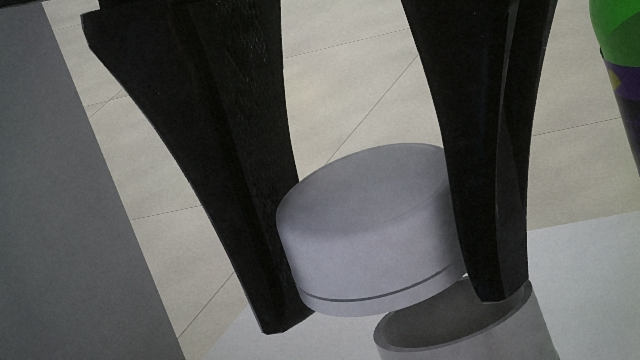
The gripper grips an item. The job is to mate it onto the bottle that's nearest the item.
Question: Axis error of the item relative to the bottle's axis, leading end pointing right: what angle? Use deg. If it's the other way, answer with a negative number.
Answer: -1
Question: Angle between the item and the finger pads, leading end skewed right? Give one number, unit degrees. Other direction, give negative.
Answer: 0
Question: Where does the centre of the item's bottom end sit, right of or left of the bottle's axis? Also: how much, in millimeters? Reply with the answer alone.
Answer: left, 8.2 mm
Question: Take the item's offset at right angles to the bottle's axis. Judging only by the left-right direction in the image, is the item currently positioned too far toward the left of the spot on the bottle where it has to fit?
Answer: Yes
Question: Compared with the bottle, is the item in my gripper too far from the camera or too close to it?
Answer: It's too far from the camera.
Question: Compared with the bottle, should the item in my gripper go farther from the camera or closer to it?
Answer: It should go closer to the camera.
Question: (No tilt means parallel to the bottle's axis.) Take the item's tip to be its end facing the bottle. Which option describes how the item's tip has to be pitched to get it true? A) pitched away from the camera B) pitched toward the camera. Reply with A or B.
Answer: B
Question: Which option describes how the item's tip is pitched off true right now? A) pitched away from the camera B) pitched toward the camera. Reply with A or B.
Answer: A
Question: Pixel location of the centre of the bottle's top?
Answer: (452, 310)
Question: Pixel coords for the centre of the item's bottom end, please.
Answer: (390, 262)
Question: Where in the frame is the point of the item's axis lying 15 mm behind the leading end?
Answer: (369, 198)
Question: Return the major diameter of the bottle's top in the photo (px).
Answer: 167 px
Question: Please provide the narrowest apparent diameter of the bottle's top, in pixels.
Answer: 62 px
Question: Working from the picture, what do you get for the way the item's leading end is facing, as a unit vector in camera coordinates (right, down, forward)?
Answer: [0.30, 0.86, 0.42]
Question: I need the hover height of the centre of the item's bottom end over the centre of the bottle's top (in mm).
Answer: 11.4 mm
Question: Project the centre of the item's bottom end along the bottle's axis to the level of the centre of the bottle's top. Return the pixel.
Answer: (409, 312)
